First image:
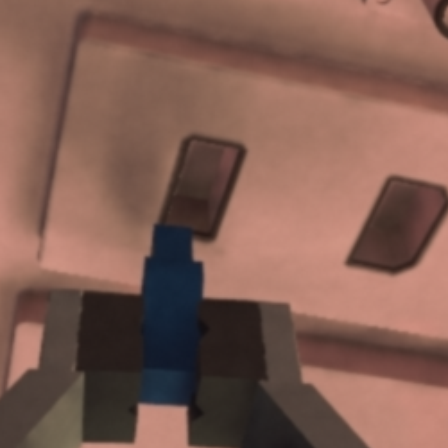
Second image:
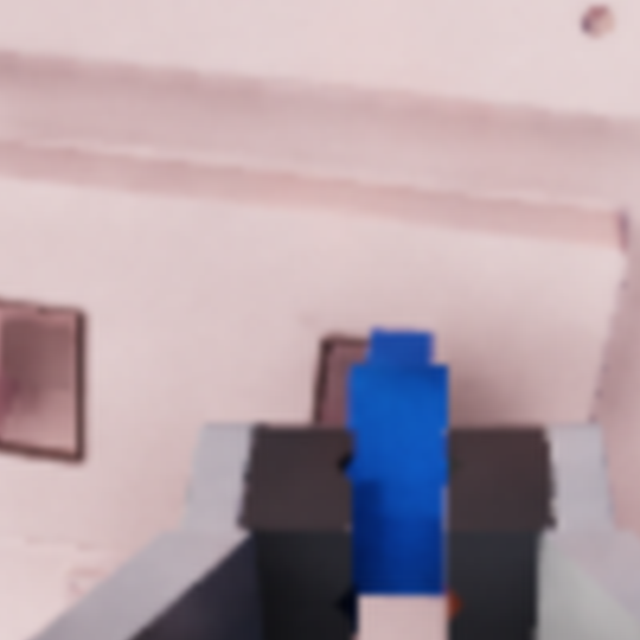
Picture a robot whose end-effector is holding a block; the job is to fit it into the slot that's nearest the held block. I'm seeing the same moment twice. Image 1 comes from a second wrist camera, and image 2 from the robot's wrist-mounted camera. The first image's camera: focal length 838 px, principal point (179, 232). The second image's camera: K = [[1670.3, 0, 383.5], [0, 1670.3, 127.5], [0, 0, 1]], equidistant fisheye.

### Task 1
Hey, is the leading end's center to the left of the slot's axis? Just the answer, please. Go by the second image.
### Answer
No

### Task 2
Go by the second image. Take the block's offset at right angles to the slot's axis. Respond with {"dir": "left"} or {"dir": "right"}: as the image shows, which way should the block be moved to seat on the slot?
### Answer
{"dir": "left"}

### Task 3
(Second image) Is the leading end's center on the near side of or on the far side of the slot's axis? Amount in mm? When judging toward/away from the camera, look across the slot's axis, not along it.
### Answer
9.4 mm to the near side

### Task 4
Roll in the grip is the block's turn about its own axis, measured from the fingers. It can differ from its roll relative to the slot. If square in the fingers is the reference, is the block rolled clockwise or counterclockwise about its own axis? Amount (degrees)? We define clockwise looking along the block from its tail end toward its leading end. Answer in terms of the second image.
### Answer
0.1° clockwise

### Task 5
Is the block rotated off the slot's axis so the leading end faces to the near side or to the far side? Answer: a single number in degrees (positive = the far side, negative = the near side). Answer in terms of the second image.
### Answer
4.5

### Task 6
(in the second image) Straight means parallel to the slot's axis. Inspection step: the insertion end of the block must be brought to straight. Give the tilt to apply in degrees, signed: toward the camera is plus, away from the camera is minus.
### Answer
4.5°

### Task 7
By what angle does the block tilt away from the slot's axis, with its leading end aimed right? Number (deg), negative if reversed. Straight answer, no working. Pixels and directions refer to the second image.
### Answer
1.0

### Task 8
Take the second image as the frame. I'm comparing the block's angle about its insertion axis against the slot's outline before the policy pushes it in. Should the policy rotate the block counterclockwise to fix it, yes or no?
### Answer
No.

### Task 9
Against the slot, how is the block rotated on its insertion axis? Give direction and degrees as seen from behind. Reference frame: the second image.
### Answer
Anticlockwise 7.5°
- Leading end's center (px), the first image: (168, 261)
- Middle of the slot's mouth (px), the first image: (201, 191)
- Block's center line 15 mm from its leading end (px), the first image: (168, 331)
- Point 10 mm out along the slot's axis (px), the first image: (202, 229)
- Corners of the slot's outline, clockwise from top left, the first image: (191, 140), (241, 149), (210, 237), (164, 229)
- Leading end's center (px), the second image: (402, 402)
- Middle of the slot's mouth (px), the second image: (359, 420)
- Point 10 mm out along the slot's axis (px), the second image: (357, 480)
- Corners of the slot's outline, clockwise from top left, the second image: (329, 344), (409, 352), (388, 492), (313, 485)
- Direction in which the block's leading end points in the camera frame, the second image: [0.03, -0.41, 0.91]
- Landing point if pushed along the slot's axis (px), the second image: (402, 353)
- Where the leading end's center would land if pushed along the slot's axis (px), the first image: (168, 228)
